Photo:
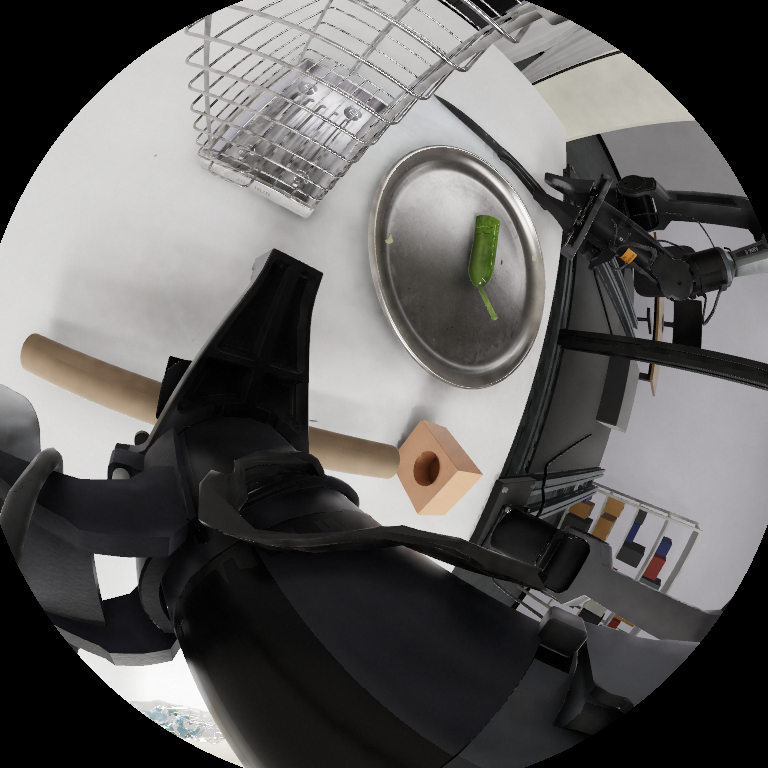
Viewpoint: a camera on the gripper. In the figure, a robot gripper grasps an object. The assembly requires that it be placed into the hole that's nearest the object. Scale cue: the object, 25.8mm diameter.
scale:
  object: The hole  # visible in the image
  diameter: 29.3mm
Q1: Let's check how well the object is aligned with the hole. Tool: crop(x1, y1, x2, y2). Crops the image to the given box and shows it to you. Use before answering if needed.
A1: crop(300, 360, 480, 540)
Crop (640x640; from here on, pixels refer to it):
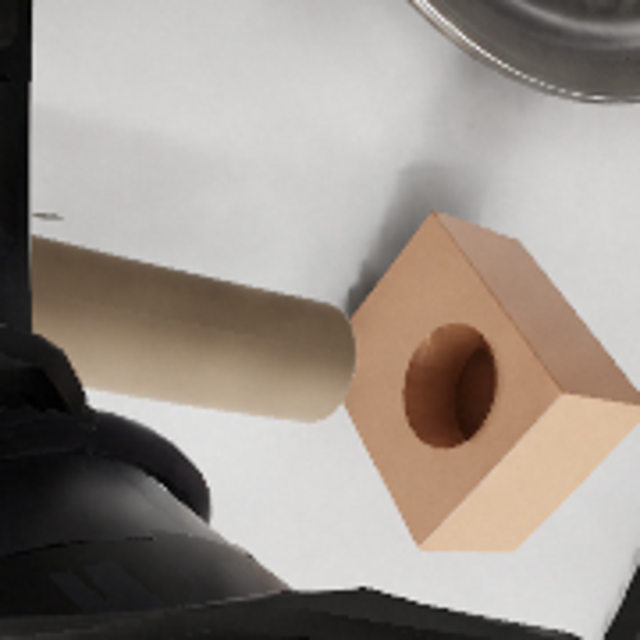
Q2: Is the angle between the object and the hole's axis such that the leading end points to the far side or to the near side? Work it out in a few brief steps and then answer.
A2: If it were straight, the object would be seen about 52° from end-on
It's seen about 57° from end-on
Its back end leans 57 - 52 = 5° to the far side, so its leading end points to the near side
Answer: Near side
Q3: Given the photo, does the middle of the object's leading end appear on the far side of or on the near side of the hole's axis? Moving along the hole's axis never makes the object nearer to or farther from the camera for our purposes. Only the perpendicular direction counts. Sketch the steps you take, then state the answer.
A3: Leading end at (326, 364), hole at (448, 385)
Gap along the axis ≈ 33.3 mm
Pushed straight in, it lands at (437, 386)
Its miss has a component of 10.7 px to the far side
Scale that way ≈ 3.09 px/mm
Offset = 10.7 / 3.09 = 3.5 mm
Answer: Far side
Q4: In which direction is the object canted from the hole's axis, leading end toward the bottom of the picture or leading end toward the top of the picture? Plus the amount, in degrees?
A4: Up, 2°
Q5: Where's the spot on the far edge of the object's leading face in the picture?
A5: (295, 358)
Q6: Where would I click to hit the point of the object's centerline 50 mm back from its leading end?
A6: (103, 322)
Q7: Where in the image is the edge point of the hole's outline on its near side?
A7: (495, 394)
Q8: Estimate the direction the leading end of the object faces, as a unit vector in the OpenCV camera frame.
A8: [0.84, 0.28, 0.47]
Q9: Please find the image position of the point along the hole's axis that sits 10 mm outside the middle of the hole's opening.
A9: (417, 380)
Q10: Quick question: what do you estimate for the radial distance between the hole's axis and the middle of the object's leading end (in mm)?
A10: 3.5 mm
